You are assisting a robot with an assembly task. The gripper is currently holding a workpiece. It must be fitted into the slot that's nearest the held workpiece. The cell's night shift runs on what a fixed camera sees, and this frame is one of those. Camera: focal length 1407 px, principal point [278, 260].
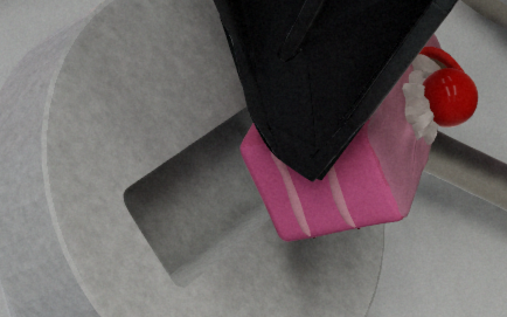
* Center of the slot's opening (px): [230, 182]
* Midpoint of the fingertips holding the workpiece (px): [314, 84]
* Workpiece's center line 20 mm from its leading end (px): [365, 109]
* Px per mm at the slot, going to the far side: 2.7
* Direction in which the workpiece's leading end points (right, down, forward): [-0.88, 0.18, 0.44]
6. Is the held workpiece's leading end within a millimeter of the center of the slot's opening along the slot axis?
No
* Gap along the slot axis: 37 mm
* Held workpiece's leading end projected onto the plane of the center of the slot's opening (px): [207, 163]
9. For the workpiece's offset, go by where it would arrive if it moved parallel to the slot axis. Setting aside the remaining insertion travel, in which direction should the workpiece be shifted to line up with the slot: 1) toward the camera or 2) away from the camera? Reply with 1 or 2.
2
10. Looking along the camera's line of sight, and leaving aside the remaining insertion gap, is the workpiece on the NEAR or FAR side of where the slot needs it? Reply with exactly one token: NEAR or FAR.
NEAR
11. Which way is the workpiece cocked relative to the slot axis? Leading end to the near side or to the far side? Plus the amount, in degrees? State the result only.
Near side, 21 degrees
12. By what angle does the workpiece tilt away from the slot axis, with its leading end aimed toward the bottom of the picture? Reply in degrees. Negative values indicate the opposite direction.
-8
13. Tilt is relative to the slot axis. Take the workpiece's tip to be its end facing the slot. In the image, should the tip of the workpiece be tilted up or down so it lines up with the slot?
down
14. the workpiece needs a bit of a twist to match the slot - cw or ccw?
cw
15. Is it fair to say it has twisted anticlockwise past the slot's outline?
Yes
